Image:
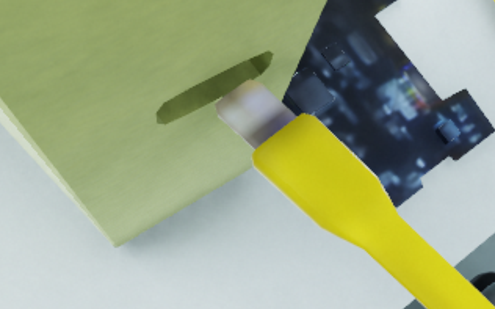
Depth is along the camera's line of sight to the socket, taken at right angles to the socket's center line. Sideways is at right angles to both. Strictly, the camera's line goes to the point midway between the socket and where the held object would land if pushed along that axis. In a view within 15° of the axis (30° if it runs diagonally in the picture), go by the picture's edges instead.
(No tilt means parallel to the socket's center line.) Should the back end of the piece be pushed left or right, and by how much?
Left, 8°
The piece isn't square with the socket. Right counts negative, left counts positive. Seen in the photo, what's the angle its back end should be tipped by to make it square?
8°
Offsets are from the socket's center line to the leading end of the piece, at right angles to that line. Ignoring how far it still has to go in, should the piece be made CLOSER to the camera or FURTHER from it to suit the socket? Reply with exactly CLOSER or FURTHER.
FURTHER
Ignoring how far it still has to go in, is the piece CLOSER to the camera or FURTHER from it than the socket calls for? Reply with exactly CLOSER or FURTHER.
CLOSER
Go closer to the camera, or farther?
Farther.
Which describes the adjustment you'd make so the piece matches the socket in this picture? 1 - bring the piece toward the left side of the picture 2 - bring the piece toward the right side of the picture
1
